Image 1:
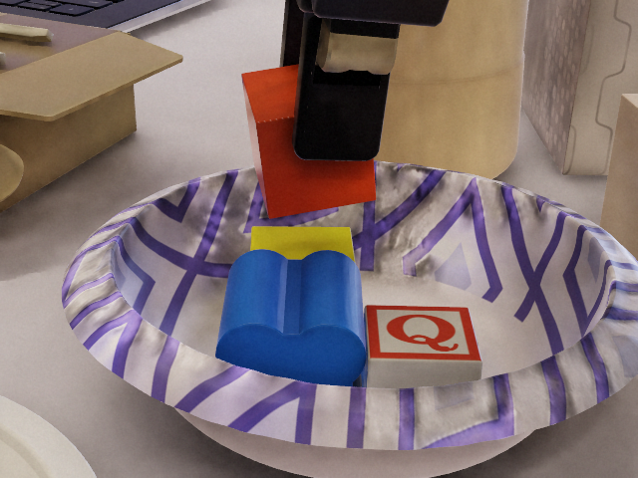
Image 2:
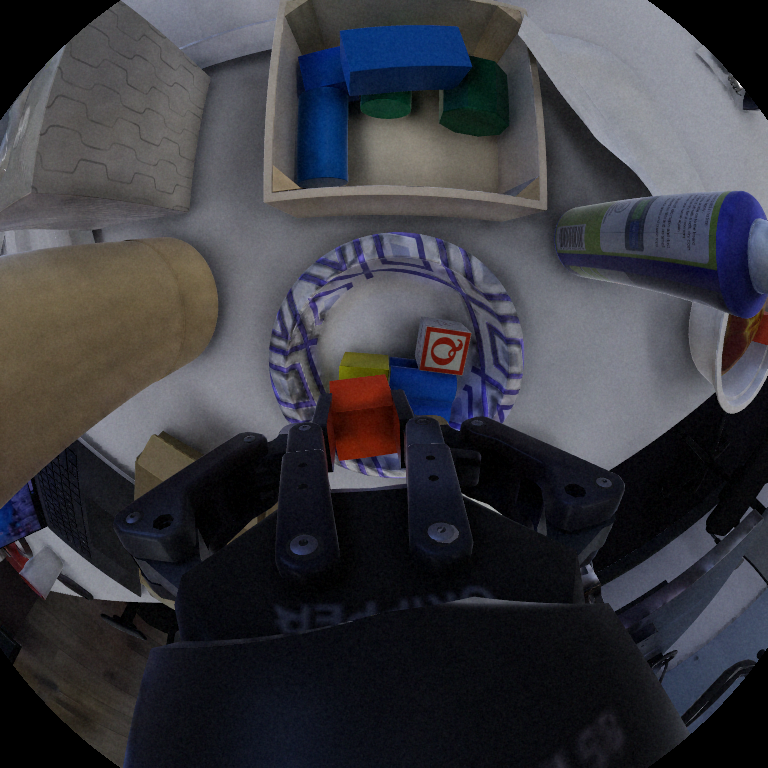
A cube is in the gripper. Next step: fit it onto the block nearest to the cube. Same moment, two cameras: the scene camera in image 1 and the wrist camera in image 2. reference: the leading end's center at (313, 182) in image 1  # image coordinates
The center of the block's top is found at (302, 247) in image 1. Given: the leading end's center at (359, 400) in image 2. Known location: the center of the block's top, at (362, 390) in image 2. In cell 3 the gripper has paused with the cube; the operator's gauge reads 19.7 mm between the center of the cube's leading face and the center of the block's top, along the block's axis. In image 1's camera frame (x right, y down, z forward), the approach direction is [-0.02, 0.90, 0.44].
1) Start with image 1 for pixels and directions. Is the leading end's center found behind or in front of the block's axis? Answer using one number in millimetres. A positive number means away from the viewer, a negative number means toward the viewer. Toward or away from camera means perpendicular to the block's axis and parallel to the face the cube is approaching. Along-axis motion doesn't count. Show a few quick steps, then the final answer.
Image 1: leading end at (313, 182), block at (302, 247)
Image 2: leading end at (359, 400), block at (362, 390)
Let g be the gap along the axis, d the offset away from image 1's camera, and s the offset to the right in image 1
s ≈ 2.7 mm
In image 1 it looks 17.9 mm out along the axis: 0.9 g + 0.44 d = 17.9
In image 2 it looks -0.7 mm across the axis (right is positive): -1.0 d - 0.03 s = -0.7
Solving: g = 19.6 mm, d = 0.6 mm
Final answer: 0.6

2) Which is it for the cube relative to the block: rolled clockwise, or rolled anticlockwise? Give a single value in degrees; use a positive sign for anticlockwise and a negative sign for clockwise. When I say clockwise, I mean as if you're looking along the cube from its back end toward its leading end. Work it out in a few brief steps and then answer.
Across its leading end, its midline runs from (261, 191) to (364, 173)
Matched to the block, that would run from (260, 187) to (365, 177)
So it's rolled about 8° anticlockwise
Final answer: 8

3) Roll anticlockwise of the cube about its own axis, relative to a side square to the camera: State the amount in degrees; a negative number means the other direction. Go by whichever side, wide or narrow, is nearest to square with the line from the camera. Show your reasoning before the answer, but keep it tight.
Across its leading end, its midline runs from (261, 191) to (364, 173)
Square to the camera, that would run from (260, 187) to (365, 176)
So it's rolled about 7° anticlockwise
Final answer: 7

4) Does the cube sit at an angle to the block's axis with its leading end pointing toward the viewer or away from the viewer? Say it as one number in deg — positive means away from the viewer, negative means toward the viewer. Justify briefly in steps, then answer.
If it were straight, the cube would be seen about 67° from end-on
It's seen about 58° from end-on
Its back end leans 67 - 58 = 9° toward the viewer, so its leading end points away from the viewer
Final answer: 9

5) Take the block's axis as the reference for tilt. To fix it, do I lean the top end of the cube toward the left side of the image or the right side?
Right side

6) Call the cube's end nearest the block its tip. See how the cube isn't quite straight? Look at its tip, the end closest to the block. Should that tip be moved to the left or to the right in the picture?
Left
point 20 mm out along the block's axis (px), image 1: (303, 181)
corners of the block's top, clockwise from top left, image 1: (251, 225), (350, 225), (357, 271), (248, 271)
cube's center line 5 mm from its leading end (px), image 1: (311, 166)
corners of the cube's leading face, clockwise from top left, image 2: (329, 380), (385, 373), (387, 419), (336, 425)
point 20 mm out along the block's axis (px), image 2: (360, 405)
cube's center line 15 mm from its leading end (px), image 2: (362, 417)
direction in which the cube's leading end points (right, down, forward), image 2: [-0.16, -0.49, 0.86]
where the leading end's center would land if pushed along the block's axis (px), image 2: (361, 386)
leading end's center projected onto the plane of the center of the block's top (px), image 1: (311, 246)

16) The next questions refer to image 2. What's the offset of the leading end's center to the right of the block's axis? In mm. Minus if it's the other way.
-0.7

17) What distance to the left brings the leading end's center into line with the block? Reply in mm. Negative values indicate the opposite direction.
-0.7
